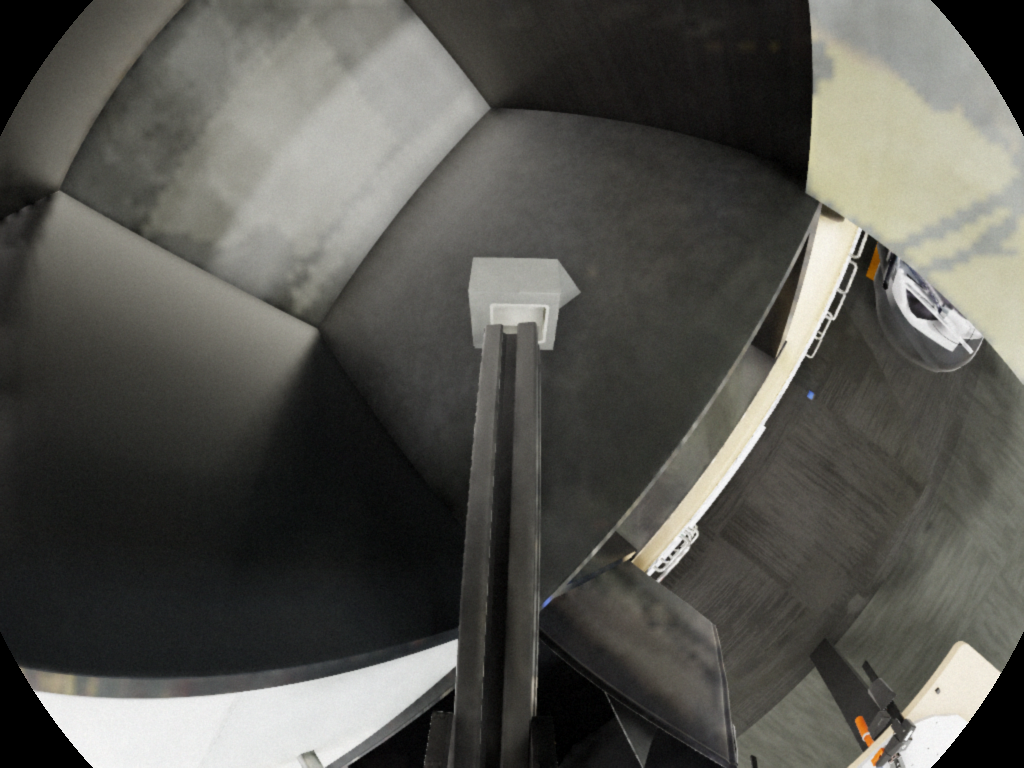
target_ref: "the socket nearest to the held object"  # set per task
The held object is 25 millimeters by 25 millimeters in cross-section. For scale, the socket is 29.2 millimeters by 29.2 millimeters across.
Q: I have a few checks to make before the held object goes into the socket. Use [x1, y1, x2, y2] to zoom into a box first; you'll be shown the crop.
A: [330, 160, 680, 510]
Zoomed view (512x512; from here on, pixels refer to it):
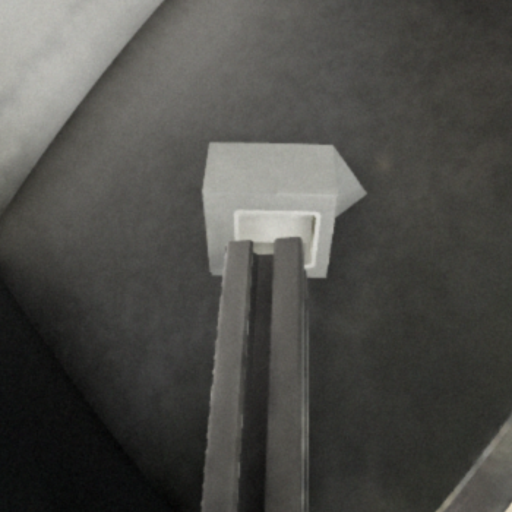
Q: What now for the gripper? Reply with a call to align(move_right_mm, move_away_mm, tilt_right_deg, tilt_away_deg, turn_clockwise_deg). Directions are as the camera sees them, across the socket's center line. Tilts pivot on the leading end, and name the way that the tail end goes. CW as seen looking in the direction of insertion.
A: align(2.8, 17.6, 1, 0, 8)
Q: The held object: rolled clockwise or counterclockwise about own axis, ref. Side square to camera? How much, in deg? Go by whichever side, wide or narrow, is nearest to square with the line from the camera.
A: counterclockwise, 9°
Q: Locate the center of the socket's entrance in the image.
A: x=276, y=240
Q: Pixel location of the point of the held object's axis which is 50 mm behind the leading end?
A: x=262, y=395
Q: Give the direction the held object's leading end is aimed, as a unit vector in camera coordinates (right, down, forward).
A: [0.03, -0.82, 0.57]
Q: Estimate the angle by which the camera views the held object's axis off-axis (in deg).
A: 49°
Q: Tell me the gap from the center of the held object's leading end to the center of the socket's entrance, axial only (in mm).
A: 27 mm
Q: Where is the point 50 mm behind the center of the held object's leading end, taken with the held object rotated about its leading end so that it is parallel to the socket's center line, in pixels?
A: x=265, y=395
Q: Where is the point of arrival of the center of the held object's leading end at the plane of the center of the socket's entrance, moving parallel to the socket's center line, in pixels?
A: x=269, y=208
